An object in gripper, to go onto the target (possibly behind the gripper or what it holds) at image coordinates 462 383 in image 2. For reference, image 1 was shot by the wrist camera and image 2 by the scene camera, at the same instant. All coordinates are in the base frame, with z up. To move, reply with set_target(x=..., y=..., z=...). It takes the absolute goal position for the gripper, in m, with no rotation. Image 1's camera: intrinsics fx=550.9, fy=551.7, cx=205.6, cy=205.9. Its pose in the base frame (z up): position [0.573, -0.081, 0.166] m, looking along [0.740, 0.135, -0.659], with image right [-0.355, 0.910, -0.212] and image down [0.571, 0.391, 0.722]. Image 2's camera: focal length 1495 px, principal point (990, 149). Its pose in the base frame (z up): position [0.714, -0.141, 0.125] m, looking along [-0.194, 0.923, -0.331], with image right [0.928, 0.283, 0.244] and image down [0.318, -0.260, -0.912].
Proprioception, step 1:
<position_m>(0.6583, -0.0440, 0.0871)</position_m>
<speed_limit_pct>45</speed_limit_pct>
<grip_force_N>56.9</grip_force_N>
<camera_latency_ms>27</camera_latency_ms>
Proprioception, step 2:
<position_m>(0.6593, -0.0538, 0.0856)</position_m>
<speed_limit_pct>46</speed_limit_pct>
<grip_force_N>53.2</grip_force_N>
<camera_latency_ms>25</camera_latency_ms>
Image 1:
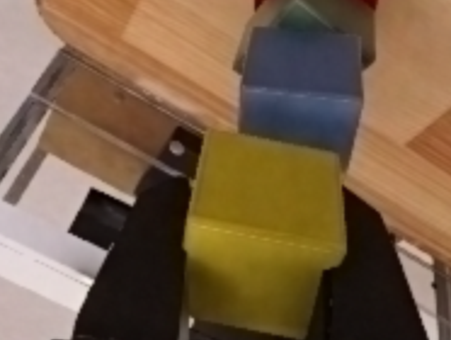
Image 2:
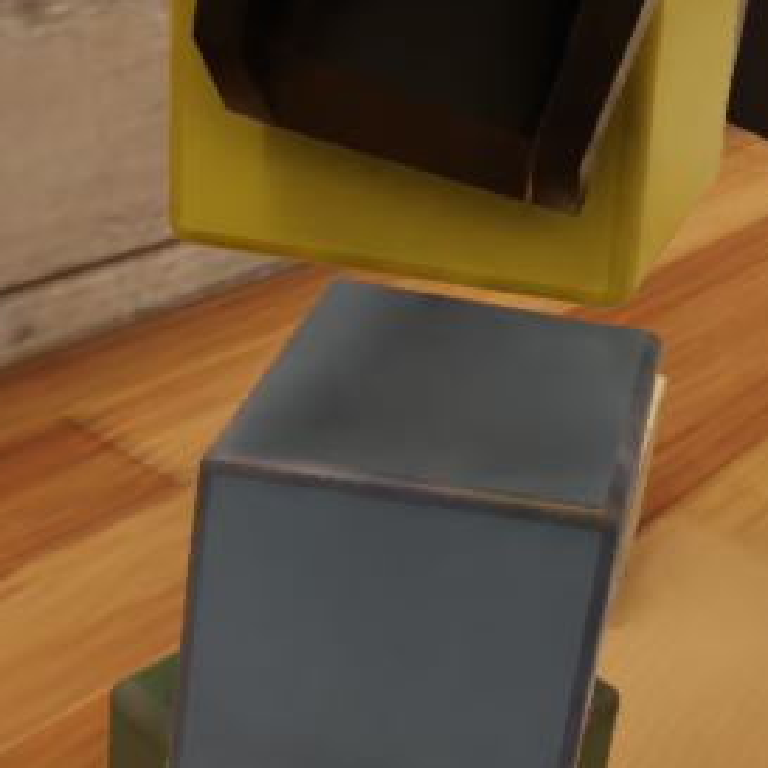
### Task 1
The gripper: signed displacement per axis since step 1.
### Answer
(0.0010, -0.0098, -0.0015)
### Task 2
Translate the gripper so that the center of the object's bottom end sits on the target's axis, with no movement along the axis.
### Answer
set_target(x=0.6569, y=-0.0483, z=0.0856)
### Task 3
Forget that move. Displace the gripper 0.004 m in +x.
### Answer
set_target(x=0.6633, y=-0.0538, z=0.0856)
